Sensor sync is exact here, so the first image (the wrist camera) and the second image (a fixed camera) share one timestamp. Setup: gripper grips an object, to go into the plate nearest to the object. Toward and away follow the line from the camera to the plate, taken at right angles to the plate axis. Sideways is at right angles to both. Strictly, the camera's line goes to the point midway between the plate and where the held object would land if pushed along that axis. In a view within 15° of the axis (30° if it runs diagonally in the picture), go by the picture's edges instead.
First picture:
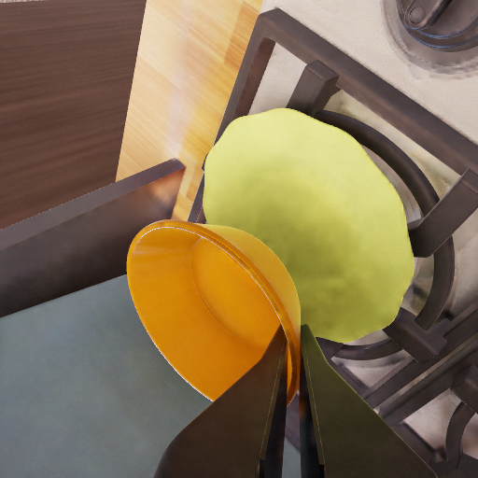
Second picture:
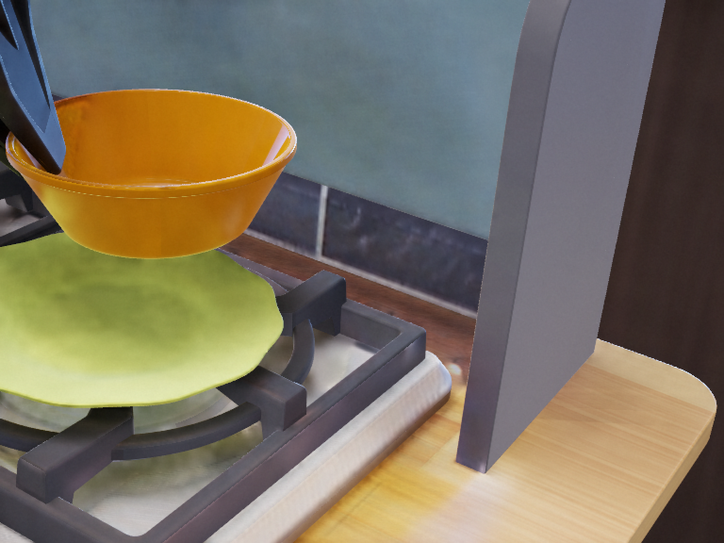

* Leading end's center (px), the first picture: (244,286)
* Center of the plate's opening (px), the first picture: (288,238)
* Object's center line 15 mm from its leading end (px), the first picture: (221,307)
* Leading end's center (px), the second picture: (156,221)
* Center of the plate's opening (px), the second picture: (120,307)
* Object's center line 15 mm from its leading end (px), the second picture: (154,172)
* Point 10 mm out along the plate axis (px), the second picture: (120,276)
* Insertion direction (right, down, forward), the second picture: [-0.08, 0.88, 0.47]
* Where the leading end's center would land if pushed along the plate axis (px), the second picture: (156,285)
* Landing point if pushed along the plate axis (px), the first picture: (274,264)
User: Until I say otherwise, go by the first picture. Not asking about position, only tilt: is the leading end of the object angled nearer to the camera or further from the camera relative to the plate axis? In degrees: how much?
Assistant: 0°
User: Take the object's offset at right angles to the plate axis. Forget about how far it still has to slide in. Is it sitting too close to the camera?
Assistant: No
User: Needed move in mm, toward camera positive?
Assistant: 15 mm
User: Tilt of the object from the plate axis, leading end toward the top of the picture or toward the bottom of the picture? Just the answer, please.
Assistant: Up
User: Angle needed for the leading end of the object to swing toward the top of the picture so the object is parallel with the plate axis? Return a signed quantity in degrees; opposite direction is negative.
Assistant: -3
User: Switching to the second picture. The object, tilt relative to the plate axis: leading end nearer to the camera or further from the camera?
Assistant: Nearer
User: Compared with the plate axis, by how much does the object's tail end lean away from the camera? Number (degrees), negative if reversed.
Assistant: +3
